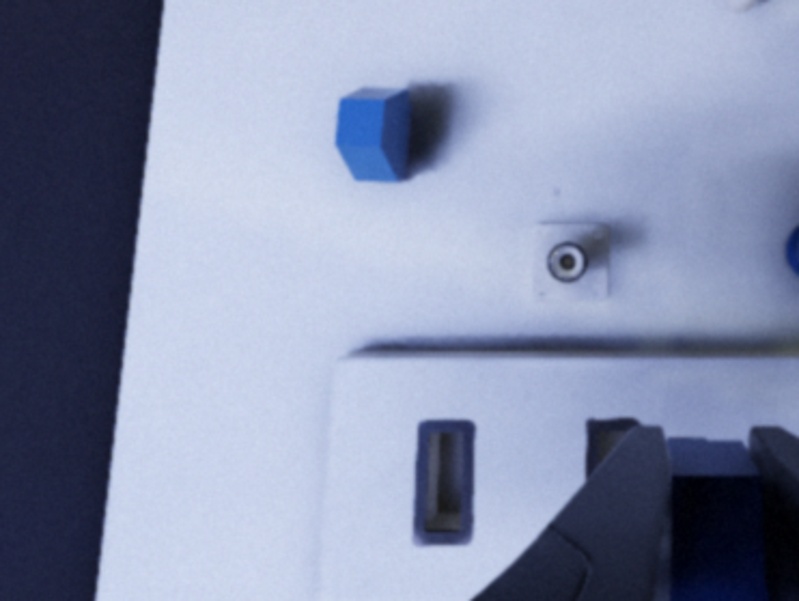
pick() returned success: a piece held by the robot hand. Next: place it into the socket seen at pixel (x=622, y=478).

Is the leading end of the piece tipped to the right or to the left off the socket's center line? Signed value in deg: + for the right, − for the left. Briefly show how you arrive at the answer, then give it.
Leading end at (693, 492)
20 mm back along its center line: (711, 545)
If it were straight, that would be at (712, 543)
The difference has a component of 1.4 px to the left
At about 7.58 px/mm, that's 1.4 / 7.58 = 0.2 mm
Its back end leans asin(0.2 / 20) = 1° that way, so its leading end points to the right
Answer: 1

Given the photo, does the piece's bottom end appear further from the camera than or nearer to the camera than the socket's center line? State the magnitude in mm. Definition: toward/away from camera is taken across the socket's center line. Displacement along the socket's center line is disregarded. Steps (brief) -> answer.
Leading end at (693, 492), socket at (622, 478)
Gap along the axis ≈ 37.2 mm
Pushed straight in, it lands at (671, 434)
Its miss has a component of 31.7 px nearer to the camera
Scale that way ≈ 5.07 px/mm
Offset = 31.7 / 5.07 = 6.3 mm
Answer: 6.3 mm nearer
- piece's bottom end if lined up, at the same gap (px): (629, 552)
